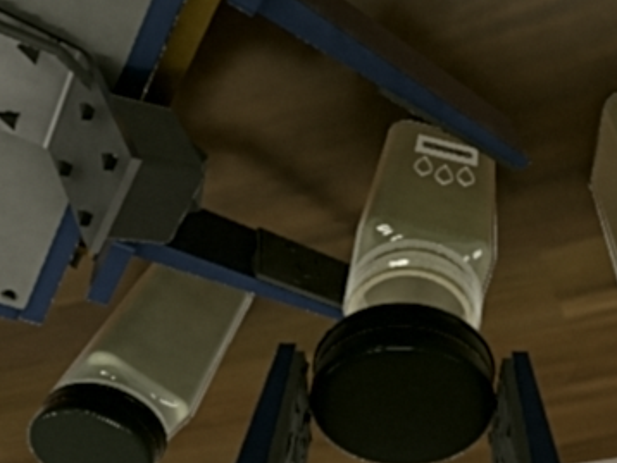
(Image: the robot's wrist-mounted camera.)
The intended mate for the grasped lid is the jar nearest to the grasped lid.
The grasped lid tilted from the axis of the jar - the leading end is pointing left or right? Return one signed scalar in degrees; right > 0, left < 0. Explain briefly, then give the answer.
Leading end at [404, 371]
10 mm back along its center line: [402, 403]
If it were straight, that would be at [399, 400]
The difference has a component of 3.4 px right
At about 4.63 px/mm, that's 3.4 / 4.63 = 0.7 mm
Its tail end leans asin(0.7 / 10) = 4° that way, so its leading end points left
Answer: -4
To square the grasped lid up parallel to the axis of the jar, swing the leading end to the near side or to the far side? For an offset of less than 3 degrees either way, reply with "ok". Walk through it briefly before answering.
If it were straight, the grasped lid would be seen about 40° from end-on
It's seen about 45° from end-on
Its tail end leans 45 - 40 = 5° to the far side, so its leading end points to the near side
Answer: Far side
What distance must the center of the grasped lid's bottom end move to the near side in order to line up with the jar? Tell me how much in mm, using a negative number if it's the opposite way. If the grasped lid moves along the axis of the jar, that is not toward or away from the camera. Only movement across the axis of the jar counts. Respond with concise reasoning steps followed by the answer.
Leading end at [404, 371], jar at [410, 325]
Gap along the axis ≈ 30.1 mm
Pushed straight on, it lands at [415, 298]
Its miss has a component of 27.7 px to the near side
Scale that way ≈ 3.06 px/mm
Offset = 27.7 / 3.06 = 9.1 mm
Answer: -9.1
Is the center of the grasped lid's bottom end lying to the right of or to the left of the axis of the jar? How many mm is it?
0.2 mm right
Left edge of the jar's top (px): [344, 315]
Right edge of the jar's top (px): [475, 335]
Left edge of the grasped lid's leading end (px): [312, 361]
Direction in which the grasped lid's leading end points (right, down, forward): [0.00, -0.67, 0.74]
